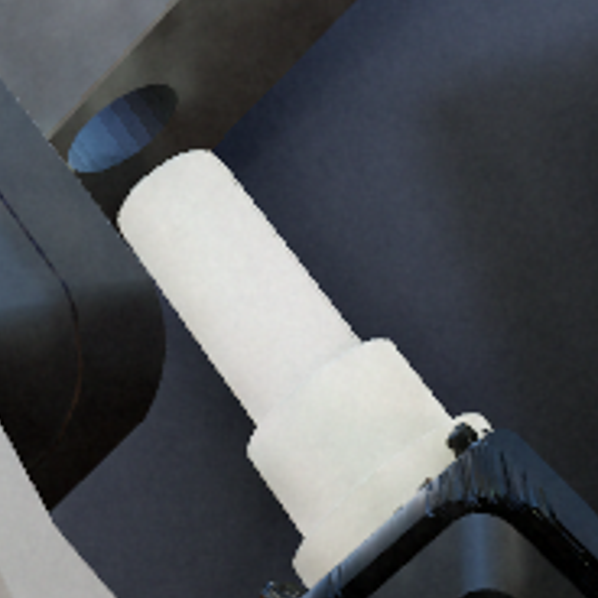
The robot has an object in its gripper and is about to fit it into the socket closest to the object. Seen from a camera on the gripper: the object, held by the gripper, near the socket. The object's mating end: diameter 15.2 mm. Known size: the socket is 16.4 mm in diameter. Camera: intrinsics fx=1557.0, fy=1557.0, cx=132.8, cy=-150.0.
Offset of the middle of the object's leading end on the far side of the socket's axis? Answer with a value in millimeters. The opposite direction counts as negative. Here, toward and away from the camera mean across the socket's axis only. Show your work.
Leading end at (165, 187), socket at (123, 128)
Gap along the axis ≈ 9.1 mm
Pushed straight in, it lands at (127, 134)
Its miss has a component of 6.5 px away from the camera
Scale that way ≈ 3.33 px/mm
Offset = 6.5 / 3.33 = 2.0 mm
Answer: +2.0
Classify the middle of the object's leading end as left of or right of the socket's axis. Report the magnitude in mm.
0.0 mm
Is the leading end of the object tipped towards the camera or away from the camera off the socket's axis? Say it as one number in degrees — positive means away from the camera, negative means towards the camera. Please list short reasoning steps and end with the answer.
If it were straight, the object would be seen about 67° from end-on
It's seen about 68° from end-on
Its rear end leans 68 - 67 = 1° away from the camera, so its leading end points towards the camera
Answer: -1
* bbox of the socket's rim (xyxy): [68, 83, 177, 172]
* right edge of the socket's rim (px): (175, 90)
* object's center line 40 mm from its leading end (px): (362, 456)
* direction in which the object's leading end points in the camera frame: [-0.55, -0.65, 0.53]
